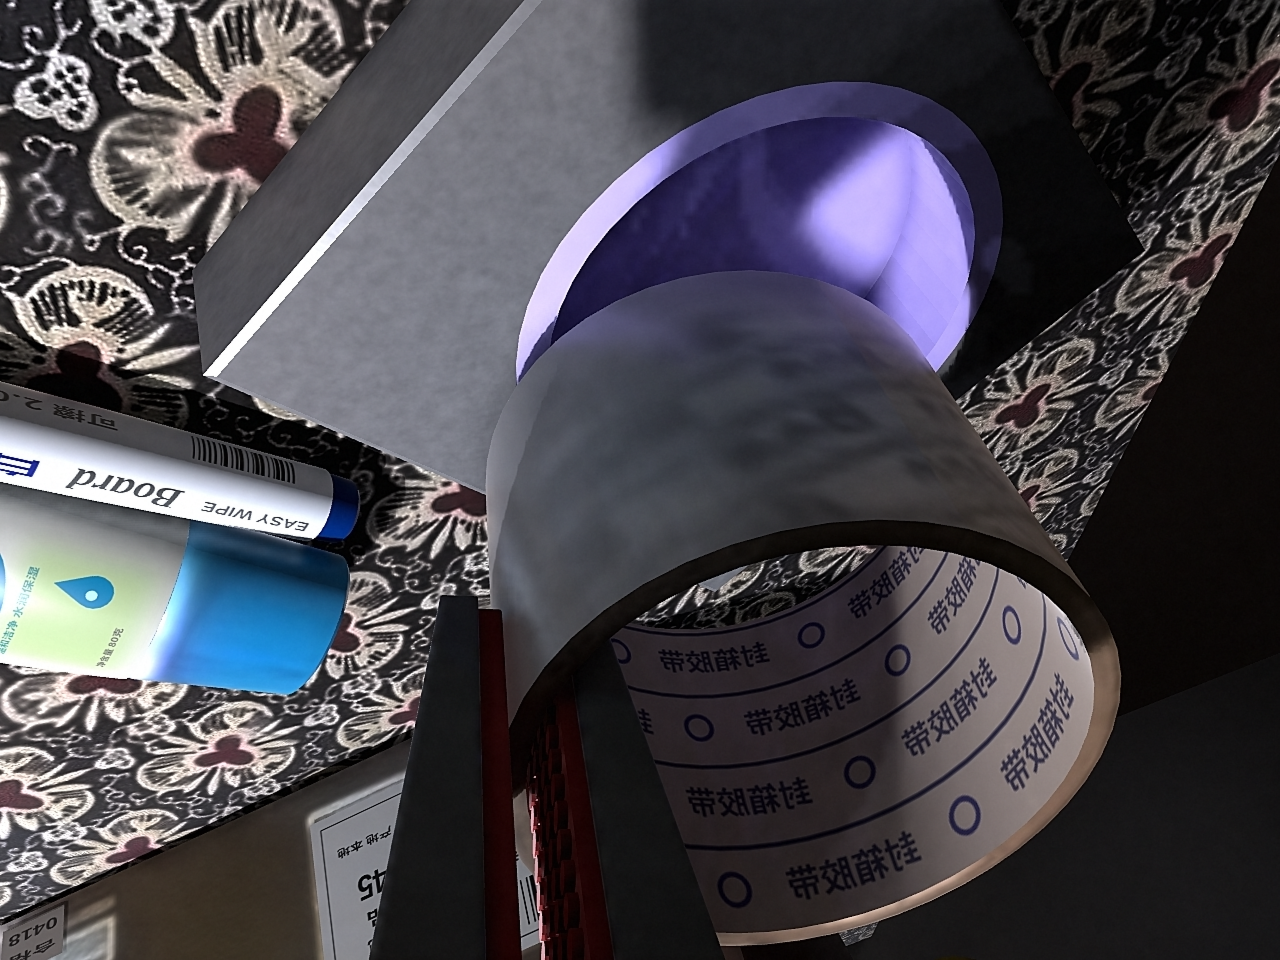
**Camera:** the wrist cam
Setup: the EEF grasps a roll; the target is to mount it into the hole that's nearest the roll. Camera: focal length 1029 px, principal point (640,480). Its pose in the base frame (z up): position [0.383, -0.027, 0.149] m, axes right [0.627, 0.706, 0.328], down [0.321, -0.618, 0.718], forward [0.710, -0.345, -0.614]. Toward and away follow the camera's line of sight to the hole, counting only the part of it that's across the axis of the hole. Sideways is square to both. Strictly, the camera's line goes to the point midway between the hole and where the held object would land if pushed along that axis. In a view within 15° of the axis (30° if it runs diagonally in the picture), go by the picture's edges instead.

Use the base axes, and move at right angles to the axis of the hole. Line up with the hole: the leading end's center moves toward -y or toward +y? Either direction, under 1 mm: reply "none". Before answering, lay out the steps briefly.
Move to the right ≈ 20.4 mm, along [0.29, 0.96, 0.00]
Move further from the camera ≈ -6.0 mm, along [0.96, -0.29, 0.00]
y: 20.4 × 0.96 + -6.0 × -0.29 = 21.3 mm
So: +y

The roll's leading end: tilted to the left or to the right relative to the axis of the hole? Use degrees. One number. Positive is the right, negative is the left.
5

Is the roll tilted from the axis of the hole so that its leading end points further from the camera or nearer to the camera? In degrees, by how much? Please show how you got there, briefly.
If it were straight, the roll would be seen about 54° from end-on
It's seen about 39° from end-on
Its tail end leans 54 - 39 = 15° nearer to the camera, so its leading end points further from the camera
So: Further, 15°

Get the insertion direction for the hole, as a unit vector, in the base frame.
[0.00, 0.00, -1.00]

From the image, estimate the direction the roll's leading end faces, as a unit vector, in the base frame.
[0.29, 0.00, -0.96]

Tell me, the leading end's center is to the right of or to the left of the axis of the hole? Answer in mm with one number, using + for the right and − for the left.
-20.4

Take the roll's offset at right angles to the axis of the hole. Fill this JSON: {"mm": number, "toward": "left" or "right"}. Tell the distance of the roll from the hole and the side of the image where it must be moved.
{"mm": 20.4, "toward": "right"}

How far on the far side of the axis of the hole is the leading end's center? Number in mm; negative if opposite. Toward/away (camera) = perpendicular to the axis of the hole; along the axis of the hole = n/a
6.0

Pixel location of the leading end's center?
(718,478)

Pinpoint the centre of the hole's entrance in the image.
(767,329)

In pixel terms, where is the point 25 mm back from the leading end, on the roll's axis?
(749,576)

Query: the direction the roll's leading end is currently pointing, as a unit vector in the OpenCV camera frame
[-0.13, -0.60, 0.79]

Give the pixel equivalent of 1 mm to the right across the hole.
5.8

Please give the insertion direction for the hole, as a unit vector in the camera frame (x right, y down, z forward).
[-0.33, -0.72, 0.61]

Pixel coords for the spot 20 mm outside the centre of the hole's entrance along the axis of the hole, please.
(817,405)

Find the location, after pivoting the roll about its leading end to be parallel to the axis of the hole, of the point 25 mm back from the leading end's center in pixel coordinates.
(778,592)

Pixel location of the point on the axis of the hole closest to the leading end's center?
(813,399)

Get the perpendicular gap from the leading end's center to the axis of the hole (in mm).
21.2 mm
